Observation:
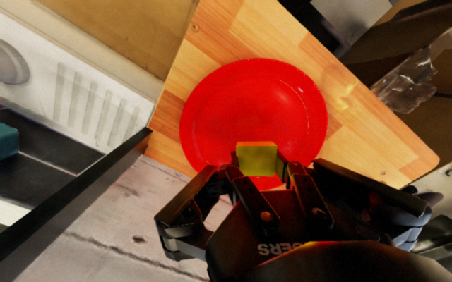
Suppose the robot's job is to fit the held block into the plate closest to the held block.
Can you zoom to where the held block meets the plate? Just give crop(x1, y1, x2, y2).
crop(100, 0, 360, 260)
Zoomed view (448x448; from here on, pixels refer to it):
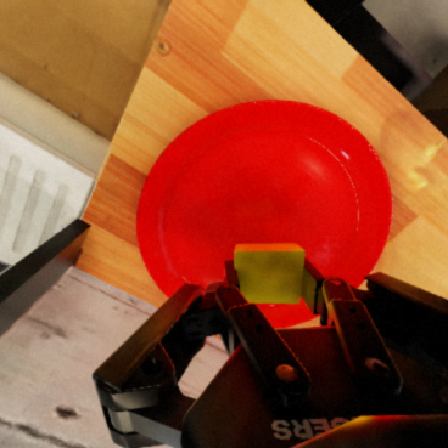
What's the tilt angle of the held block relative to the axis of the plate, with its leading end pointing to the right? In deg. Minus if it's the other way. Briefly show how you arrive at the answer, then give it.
Leading end at (265, 267)
20 mm back along its center line: (267, 284)
If it were straight, that would be at (270, 283)
The difference has a component of 2.9 px to the left
At about 1.57 px/mm, that's 2.9 / 1.57 = 1.8 mm
Its back end leans asin(1.8 / 20) = 5° that way, so its leading end points to the right
Final answer: 5
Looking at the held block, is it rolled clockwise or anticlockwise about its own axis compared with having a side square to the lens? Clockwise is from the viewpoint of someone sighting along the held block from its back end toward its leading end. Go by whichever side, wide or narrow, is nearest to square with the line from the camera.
Clockwise
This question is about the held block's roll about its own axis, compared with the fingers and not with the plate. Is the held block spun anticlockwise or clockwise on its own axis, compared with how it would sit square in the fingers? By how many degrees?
Anticlockwise, 1°
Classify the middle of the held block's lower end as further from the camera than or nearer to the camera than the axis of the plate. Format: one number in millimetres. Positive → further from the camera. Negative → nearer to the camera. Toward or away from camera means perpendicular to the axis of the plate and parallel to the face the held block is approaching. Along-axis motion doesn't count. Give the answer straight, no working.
14.0
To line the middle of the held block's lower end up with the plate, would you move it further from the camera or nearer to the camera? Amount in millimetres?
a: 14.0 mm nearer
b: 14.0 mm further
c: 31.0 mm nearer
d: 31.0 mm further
a
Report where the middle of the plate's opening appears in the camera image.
(260, 242)
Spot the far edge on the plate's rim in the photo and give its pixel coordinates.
(283, 327)
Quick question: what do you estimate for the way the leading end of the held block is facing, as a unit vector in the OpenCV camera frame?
[0.12, -0.47, 0.87]
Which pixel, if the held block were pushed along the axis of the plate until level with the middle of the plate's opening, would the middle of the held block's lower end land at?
(263, 258)
